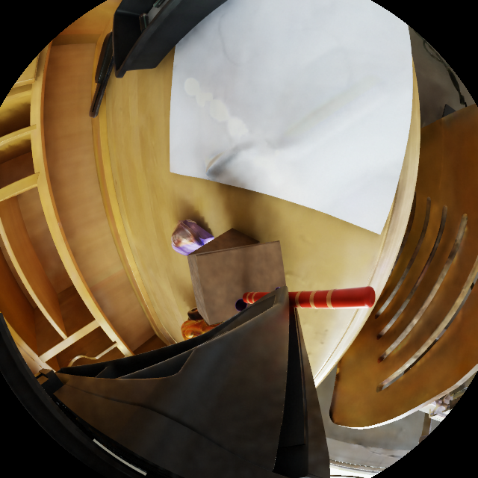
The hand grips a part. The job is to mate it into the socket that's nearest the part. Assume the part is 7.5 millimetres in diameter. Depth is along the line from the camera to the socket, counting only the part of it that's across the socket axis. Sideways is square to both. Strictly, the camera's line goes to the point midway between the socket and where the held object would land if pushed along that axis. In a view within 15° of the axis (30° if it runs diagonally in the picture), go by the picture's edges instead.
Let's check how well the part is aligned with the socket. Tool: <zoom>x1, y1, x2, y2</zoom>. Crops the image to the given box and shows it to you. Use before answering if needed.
<zoom>200, 260, 300, 360</zoom>
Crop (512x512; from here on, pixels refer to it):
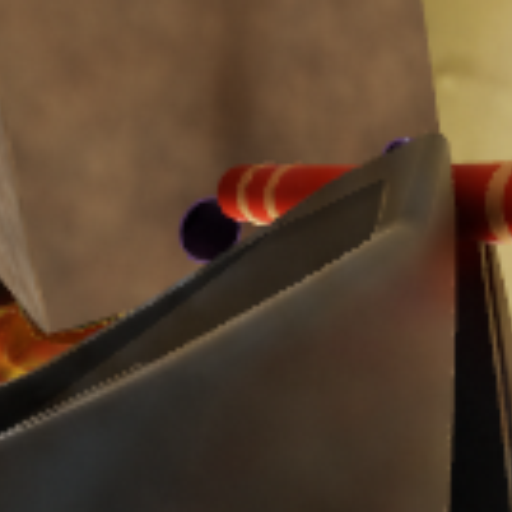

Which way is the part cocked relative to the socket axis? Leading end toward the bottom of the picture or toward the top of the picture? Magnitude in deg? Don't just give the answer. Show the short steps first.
Leading end at (237, 192)
30 mm back along its center line: (374, 199)
If it were straight, that would be at (370, 244)
The difference has a component of 43.2 px toward the top of the picture
At about 9.68 px/mm, that's 43.2 / 9.68 = 4.5 mm
Its tail end leans asin(4.5 / 30) = 9° that way, so its leading end points toward the bottom of the picture
So: down, 9 deg
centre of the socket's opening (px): (210, 230)
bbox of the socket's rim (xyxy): [180, 199, 239, 260]
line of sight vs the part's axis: 28 deg
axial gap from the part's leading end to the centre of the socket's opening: 2.4 mm
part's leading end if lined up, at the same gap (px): (218, 234)
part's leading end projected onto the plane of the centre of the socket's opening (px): (229, 189)
